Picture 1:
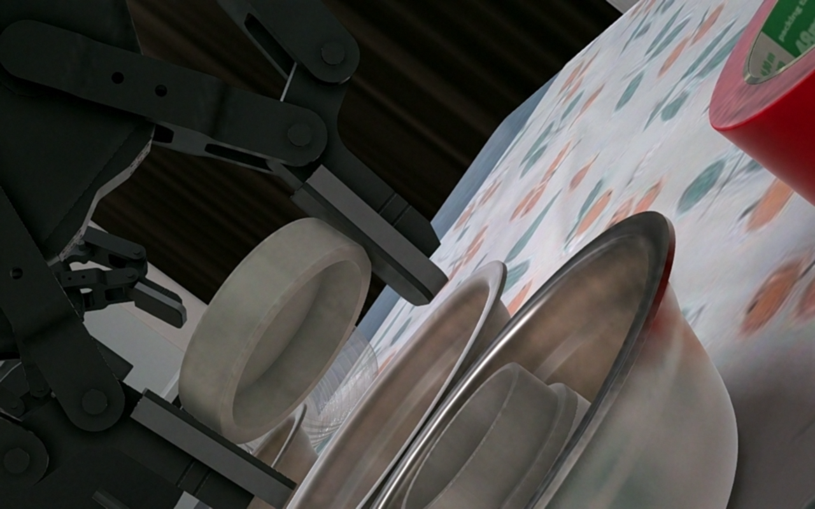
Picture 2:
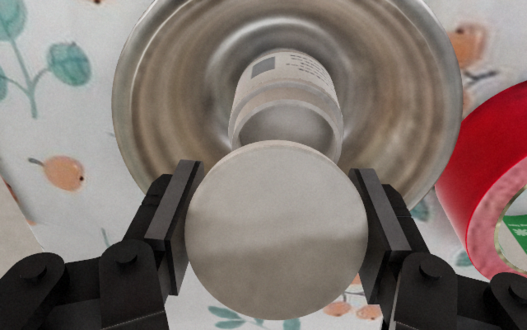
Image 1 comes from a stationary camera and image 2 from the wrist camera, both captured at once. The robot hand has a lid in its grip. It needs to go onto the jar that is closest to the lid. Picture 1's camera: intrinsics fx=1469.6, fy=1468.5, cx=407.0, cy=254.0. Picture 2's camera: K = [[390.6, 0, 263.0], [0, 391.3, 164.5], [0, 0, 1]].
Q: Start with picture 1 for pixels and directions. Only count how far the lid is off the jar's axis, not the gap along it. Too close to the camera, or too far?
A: Too close.

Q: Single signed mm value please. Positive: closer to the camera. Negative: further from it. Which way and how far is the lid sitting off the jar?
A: 1

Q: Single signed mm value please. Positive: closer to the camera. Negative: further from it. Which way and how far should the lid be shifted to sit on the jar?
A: -1

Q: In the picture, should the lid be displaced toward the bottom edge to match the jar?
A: No

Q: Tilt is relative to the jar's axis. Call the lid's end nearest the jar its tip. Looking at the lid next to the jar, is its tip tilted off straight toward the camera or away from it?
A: Its tip is tilted off toward the camera.

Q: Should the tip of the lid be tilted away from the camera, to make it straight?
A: Yes
